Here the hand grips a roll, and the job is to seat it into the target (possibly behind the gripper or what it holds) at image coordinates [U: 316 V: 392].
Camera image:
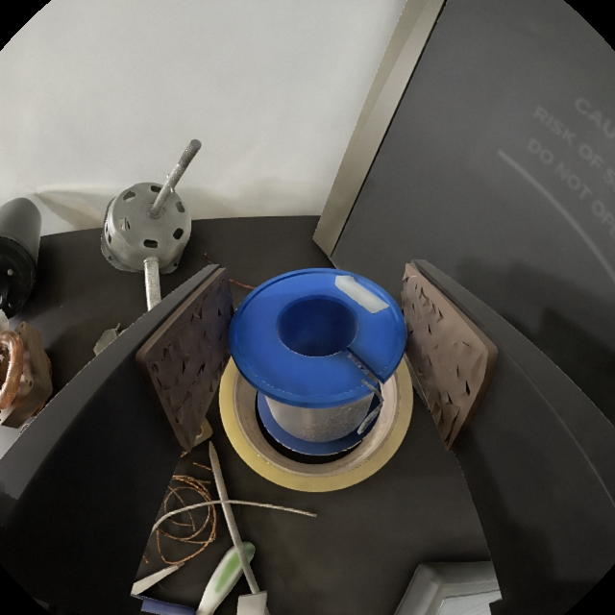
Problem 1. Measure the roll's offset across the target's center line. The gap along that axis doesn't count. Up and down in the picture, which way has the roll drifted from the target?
Down
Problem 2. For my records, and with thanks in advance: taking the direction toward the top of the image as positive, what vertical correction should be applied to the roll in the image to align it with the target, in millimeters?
+5 mm
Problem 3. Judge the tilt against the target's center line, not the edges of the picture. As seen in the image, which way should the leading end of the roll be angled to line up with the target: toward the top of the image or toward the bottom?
top
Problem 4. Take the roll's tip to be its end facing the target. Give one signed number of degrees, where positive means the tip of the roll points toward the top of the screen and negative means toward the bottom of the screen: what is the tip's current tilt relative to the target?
-18.9
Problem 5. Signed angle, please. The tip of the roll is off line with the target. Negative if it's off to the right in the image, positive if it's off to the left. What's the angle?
-2.1°
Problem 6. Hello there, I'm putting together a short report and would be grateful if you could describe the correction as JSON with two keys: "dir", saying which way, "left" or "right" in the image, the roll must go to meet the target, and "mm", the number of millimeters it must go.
{"dir": "left", "mm": 1}
